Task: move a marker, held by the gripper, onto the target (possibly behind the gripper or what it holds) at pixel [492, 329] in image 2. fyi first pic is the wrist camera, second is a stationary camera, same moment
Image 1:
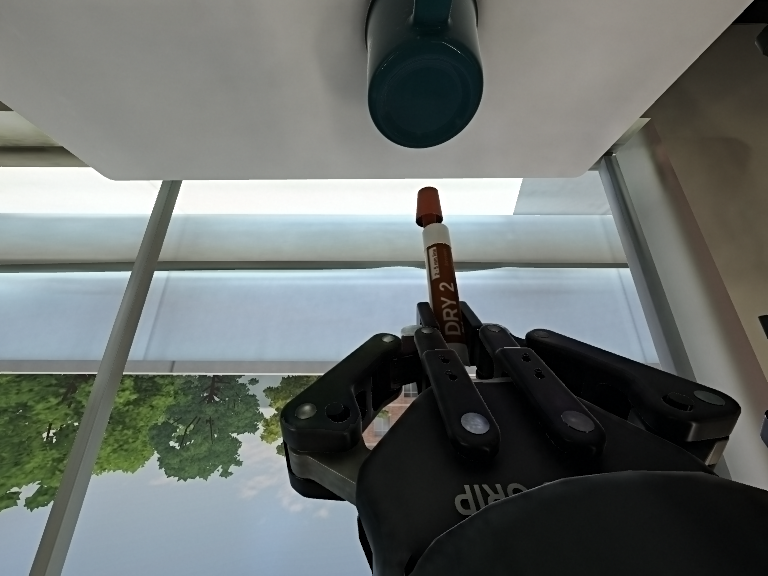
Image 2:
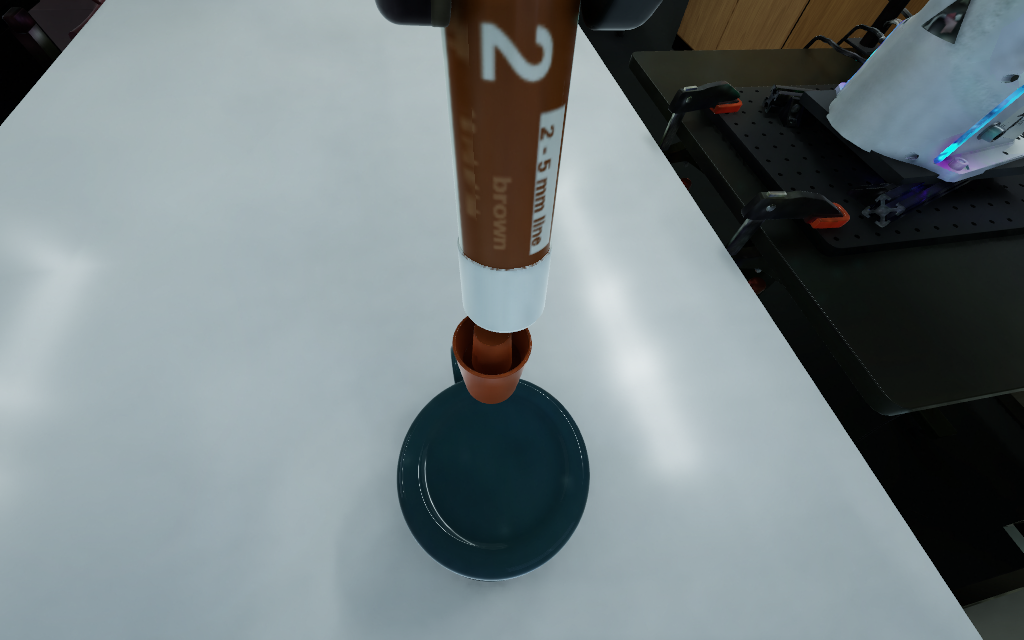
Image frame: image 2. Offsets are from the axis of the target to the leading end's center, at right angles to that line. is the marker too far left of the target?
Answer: no
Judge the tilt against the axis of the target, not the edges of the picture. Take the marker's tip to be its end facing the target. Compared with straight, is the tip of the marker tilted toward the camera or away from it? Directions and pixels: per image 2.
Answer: The tip is tilted 11° toward the camera.
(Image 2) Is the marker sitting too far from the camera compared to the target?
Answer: Yes
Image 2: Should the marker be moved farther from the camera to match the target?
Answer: No
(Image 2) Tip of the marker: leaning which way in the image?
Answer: Right
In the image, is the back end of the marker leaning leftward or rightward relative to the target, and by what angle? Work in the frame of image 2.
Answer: Leftward, 2°
